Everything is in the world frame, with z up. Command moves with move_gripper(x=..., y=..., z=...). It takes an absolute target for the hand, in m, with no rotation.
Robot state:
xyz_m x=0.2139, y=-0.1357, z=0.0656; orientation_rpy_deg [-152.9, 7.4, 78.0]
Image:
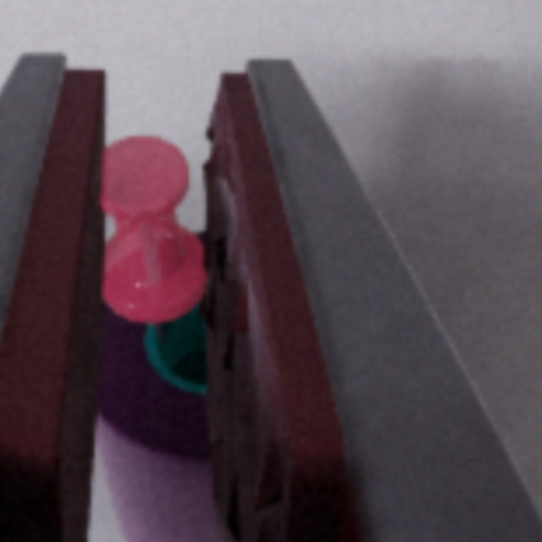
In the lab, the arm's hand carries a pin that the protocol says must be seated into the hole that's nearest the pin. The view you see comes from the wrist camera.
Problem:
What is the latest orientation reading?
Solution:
[-152.9, 7.4, 78.0]
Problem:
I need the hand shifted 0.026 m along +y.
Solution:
move_gripper(x=0.2139, y=-0.1097, z=0.0656)
